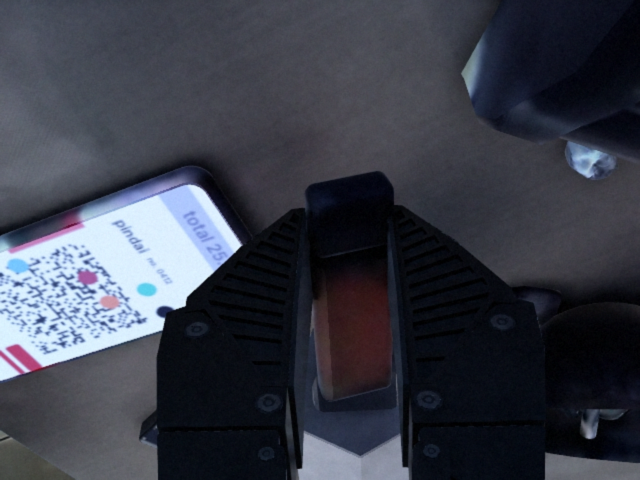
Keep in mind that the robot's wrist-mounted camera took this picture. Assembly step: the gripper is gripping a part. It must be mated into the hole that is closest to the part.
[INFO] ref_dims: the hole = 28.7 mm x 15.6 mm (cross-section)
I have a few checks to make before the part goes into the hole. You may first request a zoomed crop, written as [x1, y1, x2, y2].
[240, 190, 500, 450]
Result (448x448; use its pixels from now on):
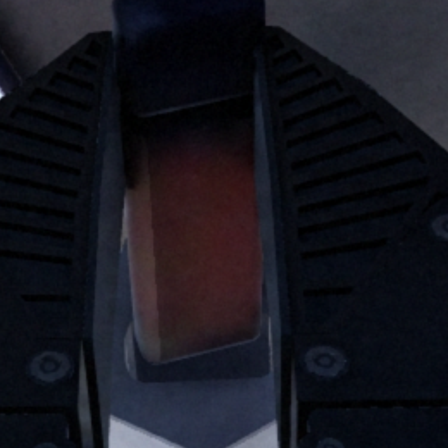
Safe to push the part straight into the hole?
No. Roll the part 14° clockwise, as seen from its tail end. Then slide it straight in.
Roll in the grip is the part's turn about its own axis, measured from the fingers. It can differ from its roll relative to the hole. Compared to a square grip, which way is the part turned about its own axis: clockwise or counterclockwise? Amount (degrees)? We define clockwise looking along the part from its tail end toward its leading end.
counterclockwise, 16°
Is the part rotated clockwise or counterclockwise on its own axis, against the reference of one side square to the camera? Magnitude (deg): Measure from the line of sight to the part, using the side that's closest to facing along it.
counterclockwise, 16°
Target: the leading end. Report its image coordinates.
(198, 338)
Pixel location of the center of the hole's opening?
(201, 345)
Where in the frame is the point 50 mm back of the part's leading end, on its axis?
(192, 145)
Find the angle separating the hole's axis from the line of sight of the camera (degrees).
37°
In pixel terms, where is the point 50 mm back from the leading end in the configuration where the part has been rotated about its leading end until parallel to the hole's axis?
(187, 148)
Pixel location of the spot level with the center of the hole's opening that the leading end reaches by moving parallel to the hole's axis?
(198, 344)
